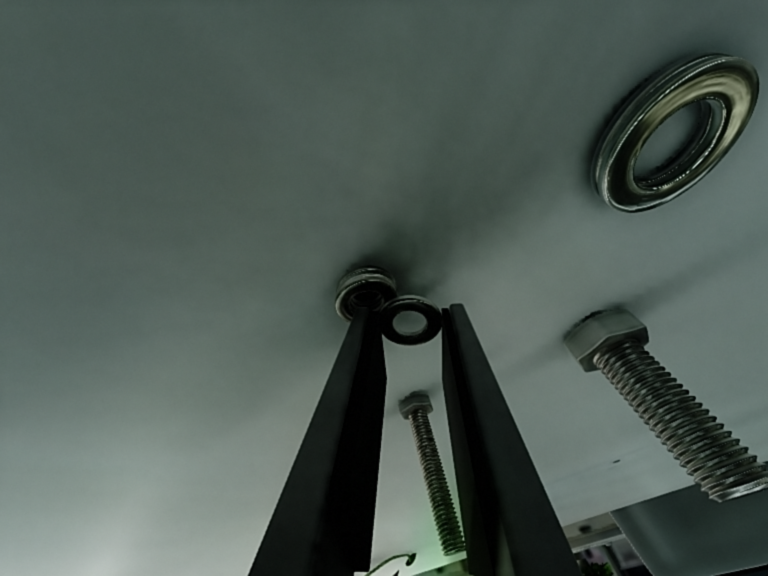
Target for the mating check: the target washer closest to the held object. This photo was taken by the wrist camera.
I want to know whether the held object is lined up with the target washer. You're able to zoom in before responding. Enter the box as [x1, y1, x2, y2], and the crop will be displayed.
[310, 220, 550, 460]
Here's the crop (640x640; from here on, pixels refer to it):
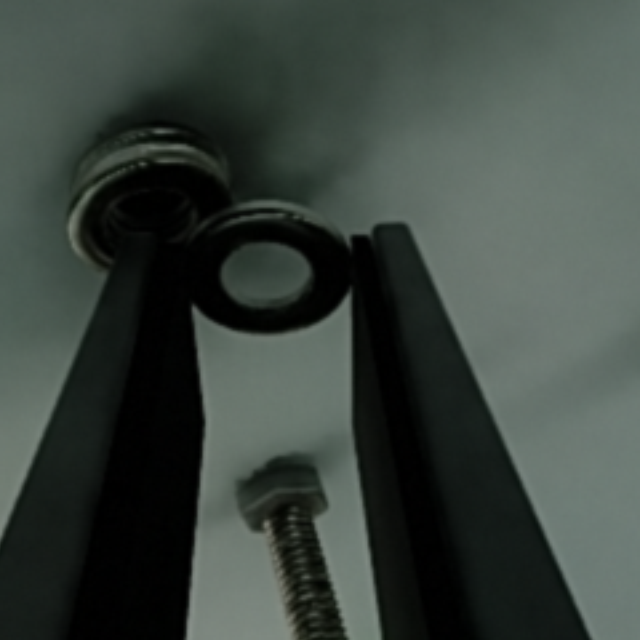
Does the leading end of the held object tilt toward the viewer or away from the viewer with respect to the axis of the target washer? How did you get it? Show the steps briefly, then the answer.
If it were straight, the held object would be seen about 50° from end-on
It's seen about 42° from end-on
Its back end leans 50 - 42 = 8° toward the viewer, so its leading end points away from the viewer
Final answer: Away
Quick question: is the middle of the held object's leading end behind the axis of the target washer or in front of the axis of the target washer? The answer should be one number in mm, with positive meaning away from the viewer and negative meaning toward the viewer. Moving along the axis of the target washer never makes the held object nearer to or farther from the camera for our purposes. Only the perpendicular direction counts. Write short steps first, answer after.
Leading end at x=265, y=266, target washer at x=152, y=225
Gap along the axis ≈ 5.4 mm
Pushed straight on, it lands at x=254, y=233
Its miss has a component of 34.7 px away from the viewer
Scale that way ≈ 5.84 px/mm
Offset = 34.7 / 5.84 = 5.9 mm
Final answer: 5.9
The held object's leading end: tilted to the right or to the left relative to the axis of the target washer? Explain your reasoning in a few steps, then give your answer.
Leading end at x=265, y=266
10 mm back along its center line: x=266, y=330
If it were straight, that would be at x=288, y=334
The difference has a component of 20.1 px to the left
At about 9.38 px/mm, that's 20.1 / 9.38 = 2.1 mm
Its back end leans asin(2.1 / 10) = 12° that way, so its leading end points to the right
Final answer: Right
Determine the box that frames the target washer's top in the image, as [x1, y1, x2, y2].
[66, 160, 234, 281]
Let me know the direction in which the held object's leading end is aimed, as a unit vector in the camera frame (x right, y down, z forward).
[0.06, -0.59, 0.81]
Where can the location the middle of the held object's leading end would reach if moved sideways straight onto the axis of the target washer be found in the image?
x=158, y=258
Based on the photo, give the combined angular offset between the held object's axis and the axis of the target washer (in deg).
15°
